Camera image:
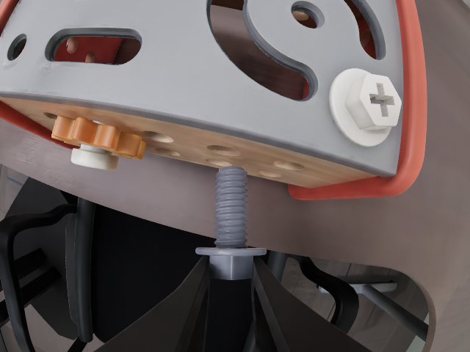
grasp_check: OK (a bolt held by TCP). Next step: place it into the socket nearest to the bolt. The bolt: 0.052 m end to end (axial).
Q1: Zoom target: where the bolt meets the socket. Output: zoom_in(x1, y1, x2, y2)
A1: zoom_in(180, 140, 350, 310)
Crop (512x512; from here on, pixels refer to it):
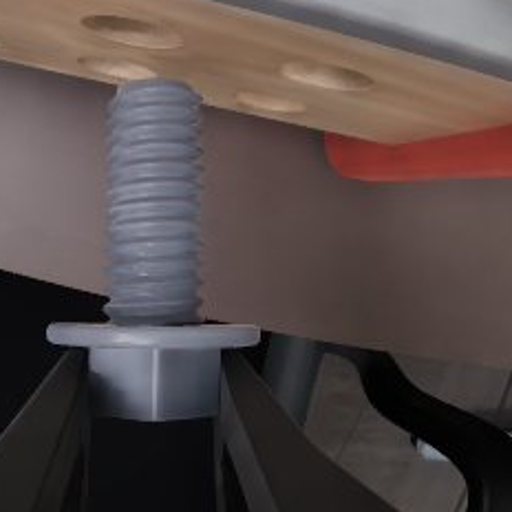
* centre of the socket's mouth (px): (131, 32)
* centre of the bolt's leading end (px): (158, 90)
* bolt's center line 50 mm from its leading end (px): (156, 398)
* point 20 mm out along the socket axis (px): (107, 149)
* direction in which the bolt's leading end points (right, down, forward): [0.01, -0.95, 0.30]
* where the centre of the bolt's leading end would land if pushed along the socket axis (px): (168, 41)
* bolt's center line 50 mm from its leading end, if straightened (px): (100, 383)
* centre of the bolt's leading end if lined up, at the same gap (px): (121, 81)
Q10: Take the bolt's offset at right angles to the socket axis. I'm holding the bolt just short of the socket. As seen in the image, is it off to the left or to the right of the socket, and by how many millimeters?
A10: To the right, 6 mm
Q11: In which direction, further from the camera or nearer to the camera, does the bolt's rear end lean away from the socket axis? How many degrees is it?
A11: nearer, 9.6°
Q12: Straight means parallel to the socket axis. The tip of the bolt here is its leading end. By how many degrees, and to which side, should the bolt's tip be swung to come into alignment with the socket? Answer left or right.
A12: 9.9 degrees, right
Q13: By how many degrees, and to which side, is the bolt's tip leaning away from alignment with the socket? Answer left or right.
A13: 9.9 degrees, left
